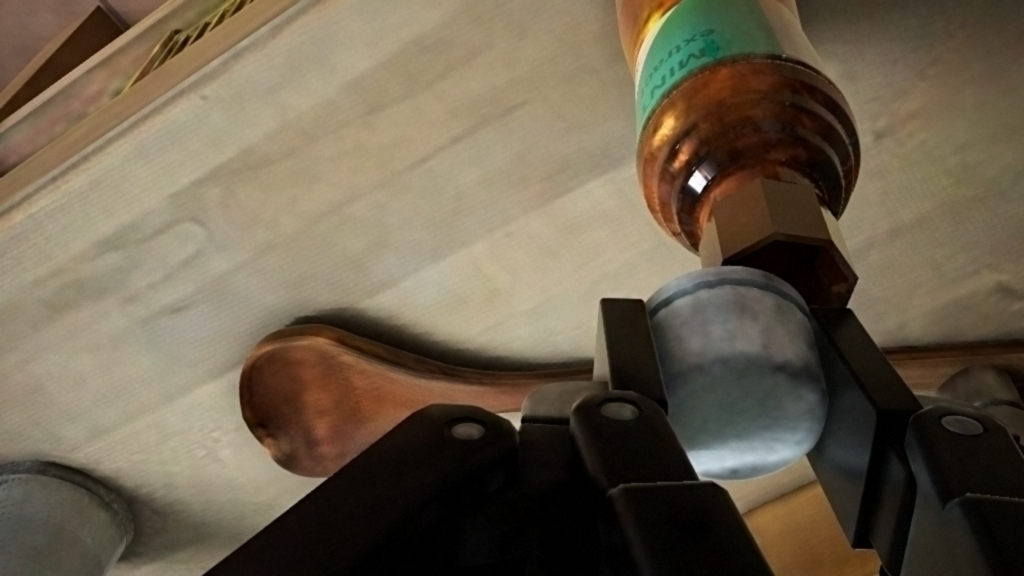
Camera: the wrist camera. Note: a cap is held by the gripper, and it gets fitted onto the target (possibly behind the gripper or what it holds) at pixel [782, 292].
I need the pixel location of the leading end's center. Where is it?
(720, 336)
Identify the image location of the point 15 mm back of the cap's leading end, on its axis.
(732, 400)
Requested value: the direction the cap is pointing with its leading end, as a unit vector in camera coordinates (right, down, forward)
[0.04, -0.62, 0.78]
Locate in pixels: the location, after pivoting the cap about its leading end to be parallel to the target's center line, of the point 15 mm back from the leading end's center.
(731, 399)
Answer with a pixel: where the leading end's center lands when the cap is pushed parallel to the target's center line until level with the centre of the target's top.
(716, 317)
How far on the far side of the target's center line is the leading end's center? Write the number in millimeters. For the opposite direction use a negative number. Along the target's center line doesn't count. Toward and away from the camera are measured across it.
2
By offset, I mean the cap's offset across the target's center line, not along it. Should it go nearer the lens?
Yes
